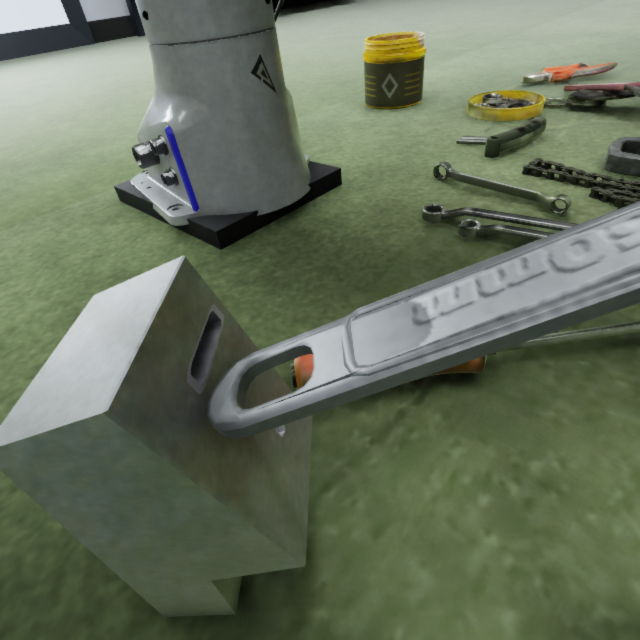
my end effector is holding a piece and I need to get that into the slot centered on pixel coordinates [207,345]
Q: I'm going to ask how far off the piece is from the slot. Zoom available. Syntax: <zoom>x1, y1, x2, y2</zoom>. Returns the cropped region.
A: <zoom>130, 190, 510, 570</zoom>
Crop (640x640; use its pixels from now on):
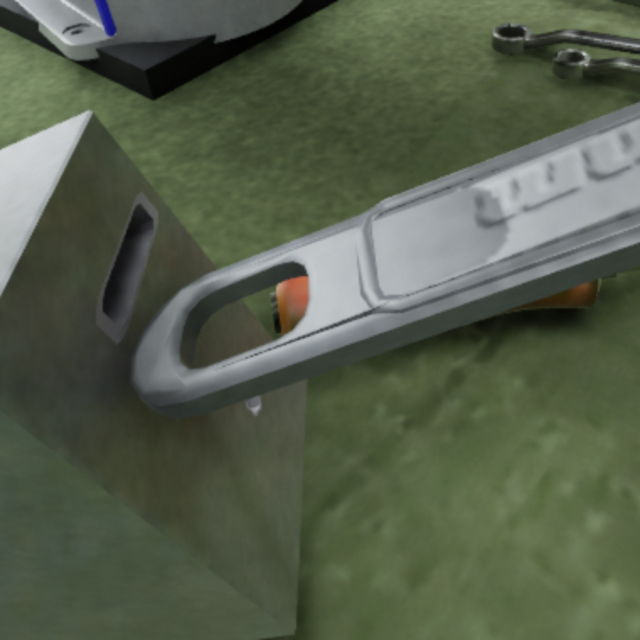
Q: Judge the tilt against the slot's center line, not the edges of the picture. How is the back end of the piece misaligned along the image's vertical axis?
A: Tilted up
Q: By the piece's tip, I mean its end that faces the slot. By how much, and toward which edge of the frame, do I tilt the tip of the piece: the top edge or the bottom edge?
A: 3° toward the top edge
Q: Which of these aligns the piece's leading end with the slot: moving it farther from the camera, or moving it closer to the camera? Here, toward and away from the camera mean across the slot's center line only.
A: Farther
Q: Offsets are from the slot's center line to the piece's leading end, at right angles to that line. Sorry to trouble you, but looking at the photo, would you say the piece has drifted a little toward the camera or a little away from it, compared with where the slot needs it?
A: toward
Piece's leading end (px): (138, 363)
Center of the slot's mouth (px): (130, 261)
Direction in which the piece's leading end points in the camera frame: [-0.88, 0.36, 0.31]
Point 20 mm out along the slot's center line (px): (236, 223)
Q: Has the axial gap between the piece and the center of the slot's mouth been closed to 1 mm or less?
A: Yes
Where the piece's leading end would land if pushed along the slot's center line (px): (135, 364)
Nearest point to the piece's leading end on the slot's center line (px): (133, 260)
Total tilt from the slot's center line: 3°
